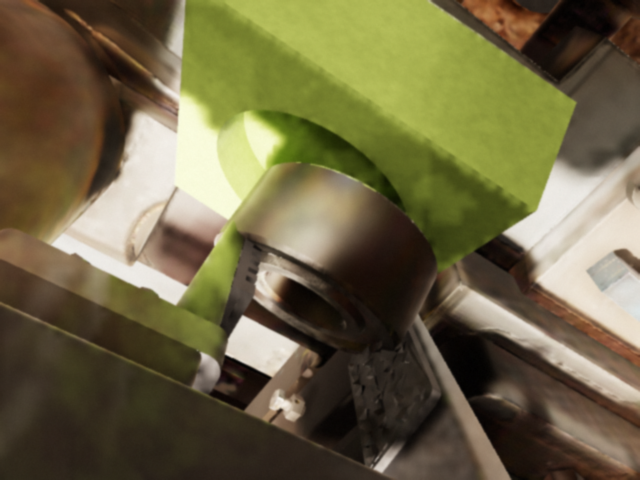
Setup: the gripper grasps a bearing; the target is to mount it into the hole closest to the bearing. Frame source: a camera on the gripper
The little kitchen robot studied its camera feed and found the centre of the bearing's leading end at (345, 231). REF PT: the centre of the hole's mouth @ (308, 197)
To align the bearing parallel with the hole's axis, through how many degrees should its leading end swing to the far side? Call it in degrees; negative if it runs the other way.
4
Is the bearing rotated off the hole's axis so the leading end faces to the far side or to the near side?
near side
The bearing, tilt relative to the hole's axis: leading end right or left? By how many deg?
1° right
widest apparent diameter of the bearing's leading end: 201 px
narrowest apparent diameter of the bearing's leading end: 90 px
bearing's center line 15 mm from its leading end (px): (316, 278)
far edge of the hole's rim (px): (286, 239)
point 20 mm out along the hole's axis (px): (268, 257)
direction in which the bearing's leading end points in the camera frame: [0.50, -0.77, 0.40]
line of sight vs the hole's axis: 59°
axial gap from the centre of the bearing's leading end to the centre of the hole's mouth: 0.0028 m
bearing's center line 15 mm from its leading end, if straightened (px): (317, 277)
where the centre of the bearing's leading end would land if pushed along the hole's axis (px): (350, 222)
